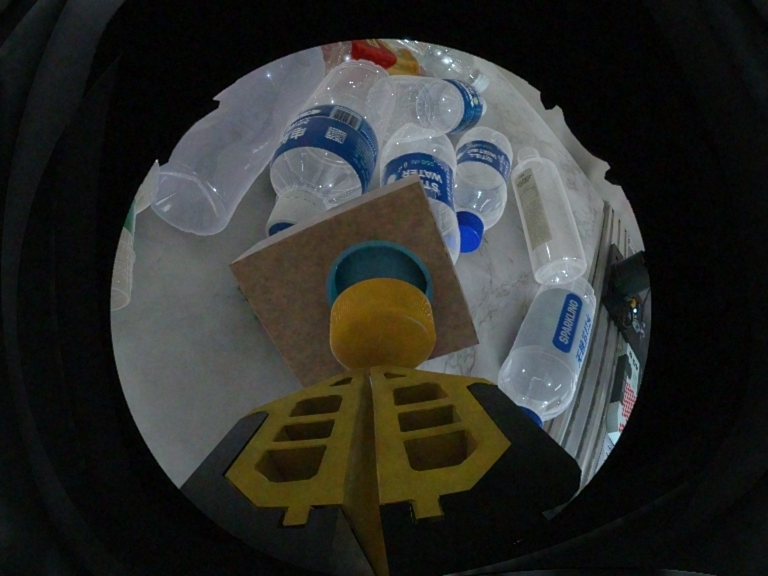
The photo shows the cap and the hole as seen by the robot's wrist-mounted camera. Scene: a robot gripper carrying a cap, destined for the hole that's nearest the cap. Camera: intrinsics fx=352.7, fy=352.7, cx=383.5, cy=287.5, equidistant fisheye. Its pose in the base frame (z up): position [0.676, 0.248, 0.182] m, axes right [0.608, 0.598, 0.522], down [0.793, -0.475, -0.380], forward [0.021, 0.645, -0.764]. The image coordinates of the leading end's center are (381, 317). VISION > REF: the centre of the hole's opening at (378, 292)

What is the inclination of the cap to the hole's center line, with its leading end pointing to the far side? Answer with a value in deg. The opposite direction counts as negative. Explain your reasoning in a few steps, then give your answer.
Leading end at (381, 317)
10 mm back along its center line: (383, 342)
If it were straight, that would be at (378, 335)
The difference has a component of 6.8 px to the far side
At about 3.02 px/mm, that's 6.8 / 3.02 = 2.3 mm
Its back end leans asin(2.3 / 10) = 13° that way, so its leading end points to the near side
=> -13
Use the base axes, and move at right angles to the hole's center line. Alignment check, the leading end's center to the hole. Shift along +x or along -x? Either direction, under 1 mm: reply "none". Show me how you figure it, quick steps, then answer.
Move right ≈ -2.4 mm, along [0.75, 0.50, 0.44]
Move to the far side ≈ -1.5 mm, along [0.61, -0.26, -0.75]
x: -2.4 × 0.75 + -1.5 × 0.61 = -2.7 mm
=> -x
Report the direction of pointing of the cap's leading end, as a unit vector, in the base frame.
[-0.51, 0.77, -0.38]
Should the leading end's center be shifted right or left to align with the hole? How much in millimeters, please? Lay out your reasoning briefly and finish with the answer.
Leading end at (381, 317), hole at (378, 292)
Gap along the axis ≈ 13.6 mm
Pushed straight in, it lands at (384, 298)
Its miss has a component of 7.2 px right
Scale that way ≈ 3.0 px/mm
Offset = 7.2 / 3.0 = 2.4 mm
=> 2.4 mm left
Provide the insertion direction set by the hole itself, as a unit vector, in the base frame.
[-0.26, 0.83, -0.50]
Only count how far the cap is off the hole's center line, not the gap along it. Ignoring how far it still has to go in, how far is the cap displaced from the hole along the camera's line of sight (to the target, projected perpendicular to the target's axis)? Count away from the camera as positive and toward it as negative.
+1.5 mm
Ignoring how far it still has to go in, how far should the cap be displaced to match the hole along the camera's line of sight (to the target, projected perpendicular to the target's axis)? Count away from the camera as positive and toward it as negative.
-1.5 mm
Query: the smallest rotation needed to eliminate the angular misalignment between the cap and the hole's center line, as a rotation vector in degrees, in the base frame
[-4, -9, -13]
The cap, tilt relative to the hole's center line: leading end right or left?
Left
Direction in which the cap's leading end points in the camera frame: [-0.05, -0.63, 0.78]
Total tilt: 16 degrees
